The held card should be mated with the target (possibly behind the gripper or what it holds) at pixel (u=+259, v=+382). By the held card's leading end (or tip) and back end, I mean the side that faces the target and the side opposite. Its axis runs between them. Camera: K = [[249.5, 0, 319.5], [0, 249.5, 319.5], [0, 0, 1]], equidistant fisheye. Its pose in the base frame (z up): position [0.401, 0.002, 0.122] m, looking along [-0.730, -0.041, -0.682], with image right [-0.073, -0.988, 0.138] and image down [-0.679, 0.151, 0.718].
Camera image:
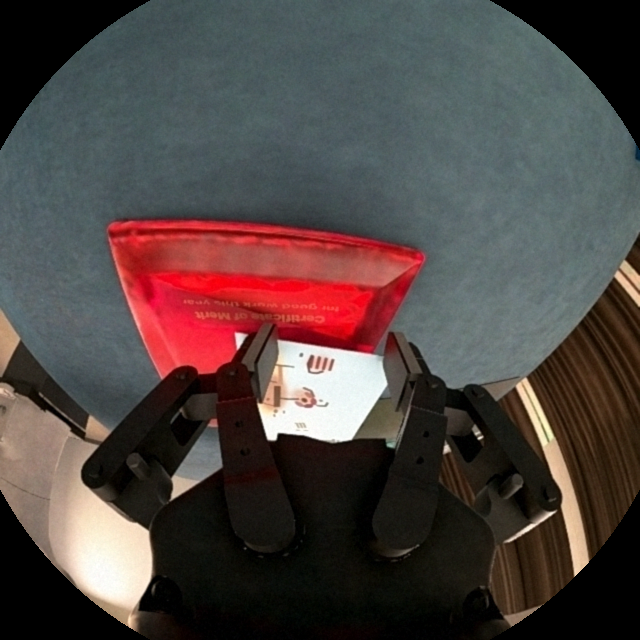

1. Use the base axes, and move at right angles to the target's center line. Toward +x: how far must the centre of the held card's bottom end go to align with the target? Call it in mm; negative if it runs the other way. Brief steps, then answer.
Move to the right ≈ -34.5 mm, along [-0.16, -0.99, 0.00]
Move away from the viewer ≈ 2.5 mm, along [-0.99, 0.16, 0.00]
x: -34.5 × -0.16 + 2.5 × -0.99 = 3.0 mm
So: +3.0

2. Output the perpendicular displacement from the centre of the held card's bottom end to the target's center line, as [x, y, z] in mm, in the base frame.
[3.1, 34.4, 0.0]

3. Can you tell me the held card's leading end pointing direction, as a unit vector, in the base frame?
[-0.10, -0.19, -0.98]

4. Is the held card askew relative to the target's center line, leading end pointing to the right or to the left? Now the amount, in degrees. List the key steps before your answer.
Leading end at (309, 396)
10 mm back along its center line: (307, 409)
If it were straight, that would be at (311, 409)
The difference has a component of 3.1 px to the left
At about 1.5 px/mm, that's 3.1 / 1.5 = 2.1 mm
Its back end leans asin(2.1 / 10) = 12° that way, so its leading end points to the right
So: Right, 12 degrees

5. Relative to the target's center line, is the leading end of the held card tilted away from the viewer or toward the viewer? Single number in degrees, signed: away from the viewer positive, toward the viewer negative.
+4

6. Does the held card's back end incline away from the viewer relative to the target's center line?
No

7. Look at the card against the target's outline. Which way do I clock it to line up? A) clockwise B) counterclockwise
A

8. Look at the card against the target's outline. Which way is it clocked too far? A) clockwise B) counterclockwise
B

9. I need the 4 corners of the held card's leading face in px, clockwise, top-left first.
(234, 331), (402, 356), (355, 432), (250, 418)

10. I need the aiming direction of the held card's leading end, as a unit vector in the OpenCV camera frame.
[0.07, -0.66, 0.75]

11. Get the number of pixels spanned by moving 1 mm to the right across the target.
1.4

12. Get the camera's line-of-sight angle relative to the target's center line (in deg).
60 degrees

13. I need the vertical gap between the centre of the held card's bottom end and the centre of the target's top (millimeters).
14.6 mm

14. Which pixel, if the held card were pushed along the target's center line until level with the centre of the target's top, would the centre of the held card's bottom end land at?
(306, 378)
